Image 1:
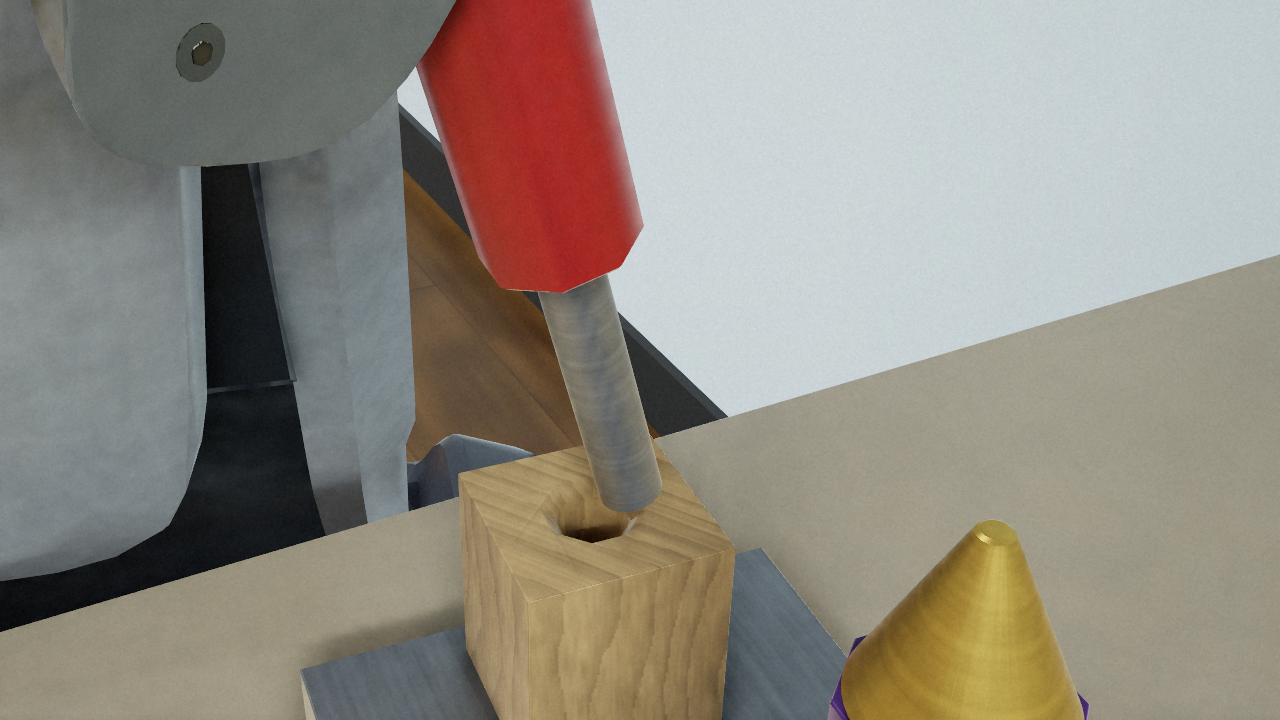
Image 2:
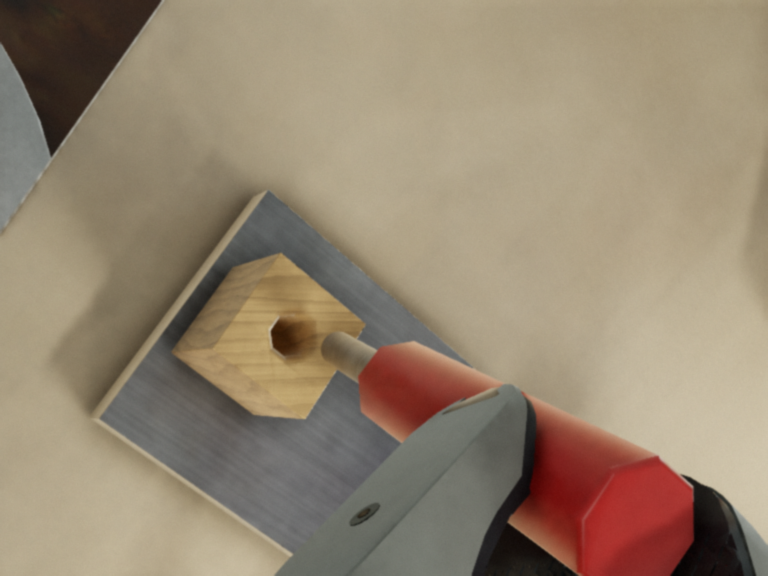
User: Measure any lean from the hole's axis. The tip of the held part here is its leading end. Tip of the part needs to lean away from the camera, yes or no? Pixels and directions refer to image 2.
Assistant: No

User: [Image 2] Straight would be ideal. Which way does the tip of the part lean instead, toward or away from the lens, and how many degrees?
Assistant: Away from the lens, 9°

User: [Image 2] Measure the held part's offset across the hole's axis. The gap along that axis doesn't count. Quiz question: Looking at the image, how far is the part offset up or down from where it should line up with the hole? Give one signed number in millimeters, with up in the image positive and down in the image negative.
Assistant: -4.0 mm

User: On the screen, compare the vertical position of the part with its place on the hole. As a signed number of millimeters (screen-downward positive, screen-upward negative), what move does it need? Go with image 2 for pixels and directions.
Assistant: -4.0 mm

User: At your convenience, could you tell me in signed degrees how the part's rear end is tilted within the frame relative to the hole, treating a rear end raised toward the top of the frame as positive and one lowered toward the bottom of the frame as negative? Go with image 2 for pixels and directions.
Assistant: -12°

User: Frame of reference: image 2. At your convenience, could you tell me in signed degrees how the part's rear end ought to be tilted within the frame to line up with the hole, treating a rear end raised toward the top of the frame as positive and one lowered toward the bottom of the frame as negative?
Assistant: +12°

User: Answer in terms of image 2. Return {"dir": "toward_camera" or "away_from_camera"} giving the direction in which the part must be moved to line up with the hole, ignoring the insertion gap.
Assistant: {"dir": "toward_camera"}

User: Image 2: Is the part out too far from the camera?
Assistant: Yes
